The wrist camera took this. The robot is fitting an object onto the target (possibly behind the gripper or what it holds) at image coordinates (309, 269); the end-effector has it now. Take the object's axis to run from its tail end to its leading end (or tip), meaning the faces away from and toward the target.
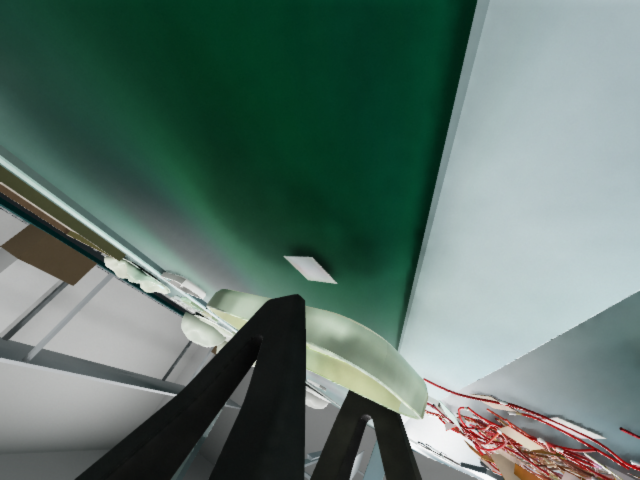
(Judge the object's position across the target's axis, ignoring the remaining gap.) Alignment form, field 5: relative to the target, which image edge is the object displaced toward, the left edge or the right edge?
Right edge

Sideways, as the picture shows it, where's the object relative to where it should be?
Too far right

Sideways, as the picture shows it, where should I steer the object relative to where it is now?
Further left

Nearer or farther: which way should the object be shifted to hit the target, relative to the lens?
Farther
